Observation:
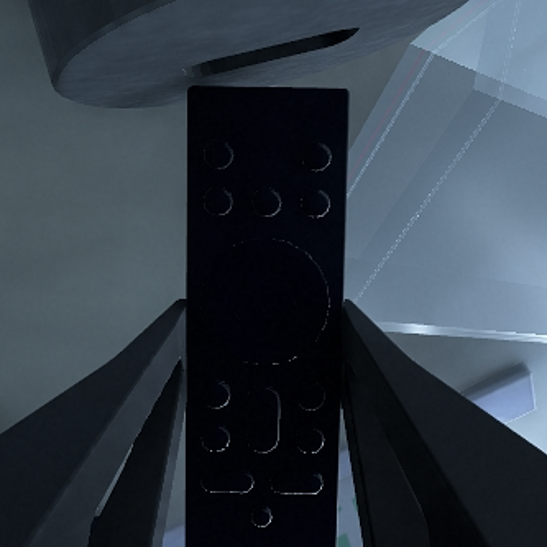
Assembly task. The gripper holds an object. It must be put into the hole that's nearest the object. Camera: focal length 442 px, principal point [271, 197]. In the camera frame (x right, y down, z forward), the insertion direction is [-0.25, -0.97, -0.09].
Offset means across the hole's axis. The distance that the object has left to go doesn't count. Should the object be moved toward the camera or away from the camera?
toward the camera
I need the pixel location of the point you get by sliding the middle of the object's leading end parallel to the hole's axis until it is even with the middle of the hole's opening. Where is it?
[262, 63]
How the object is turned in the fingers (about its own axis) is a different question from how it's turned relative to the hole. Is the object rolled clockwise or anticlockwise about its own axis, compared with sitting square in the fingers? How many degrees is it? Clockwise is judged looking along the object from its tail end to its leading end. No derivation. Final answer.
0°
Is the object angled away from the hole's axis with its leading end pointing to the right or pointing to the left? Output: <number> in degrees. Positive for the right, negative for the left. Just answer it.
15
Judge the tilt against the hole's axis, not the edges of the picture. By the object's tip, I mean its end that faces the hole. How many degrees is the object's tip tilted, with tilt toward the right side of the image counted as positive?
15°
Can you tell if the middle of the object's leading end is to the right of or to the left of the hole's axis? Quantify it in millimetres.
left, 2 mm
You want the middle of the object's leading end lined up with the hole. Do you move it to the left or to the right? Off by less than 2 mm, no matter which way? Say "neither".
right
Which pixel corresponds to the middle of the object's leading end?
[268, 89]
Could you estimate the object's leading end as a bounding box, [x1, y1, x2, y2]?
[188, 85, 348, 93]
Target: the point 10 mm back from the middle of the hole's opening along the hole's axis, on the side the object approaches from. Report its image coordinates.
[281, 97]
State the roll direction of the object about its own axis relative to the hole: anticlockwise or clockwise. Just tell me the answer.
anticlockwise
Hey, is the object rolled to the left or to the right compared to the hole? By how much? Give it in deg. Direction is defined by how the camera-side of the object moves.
left, 6°
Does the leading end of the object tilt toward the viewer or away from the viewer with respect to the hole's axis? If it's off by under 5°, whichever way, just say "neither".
neither
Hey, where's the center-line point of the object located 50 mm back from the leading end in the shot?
[265, 291]
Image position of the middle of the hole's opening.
[271, 53]
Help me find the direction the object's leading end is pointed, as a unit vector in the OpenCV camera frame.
[0.02, -1.00, -0.08]
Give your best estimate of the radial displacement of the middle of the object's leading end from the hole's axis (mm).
8 mm
